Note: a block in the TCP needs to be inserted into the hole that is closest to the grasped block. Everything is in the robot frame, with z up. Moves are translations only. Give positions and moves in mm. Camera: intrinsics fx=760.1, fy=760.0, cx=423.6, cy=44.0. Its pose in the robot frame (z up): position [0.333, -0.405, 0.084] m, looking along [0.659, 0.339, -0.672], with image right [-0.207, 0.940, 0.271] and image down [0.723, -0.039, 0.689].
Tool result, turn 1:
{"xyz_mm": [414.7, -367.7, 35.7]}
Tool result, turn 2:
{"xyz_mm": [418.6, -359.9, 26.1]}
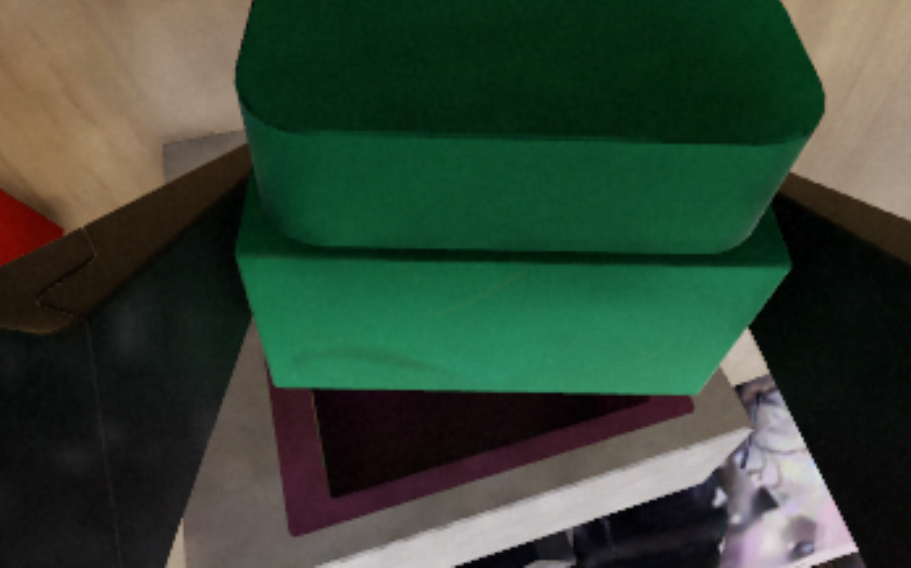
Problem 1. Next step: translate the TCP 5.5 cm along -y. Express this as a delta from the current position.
[0.0, -55.0, 0.0]
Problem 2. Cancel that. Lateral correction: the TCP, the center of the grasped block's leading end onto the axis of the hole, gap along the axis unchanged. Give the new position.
[418.0, -356.6, 19.8]
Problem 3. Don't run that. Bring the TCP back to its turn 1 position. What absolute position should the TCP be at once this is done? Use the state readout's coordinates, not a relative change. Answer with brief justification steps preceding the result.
Now at [418.6, -359.9, 26.1]
Move by [-3.9, -7.8, 9.6]
x: 418.6 - 3.9 = 414.7
y: -359.9 - 7.8 = -367.7
z: 26.1 + 9.6 = 35.7
Answer: [414.7, -367.7, 35.7]
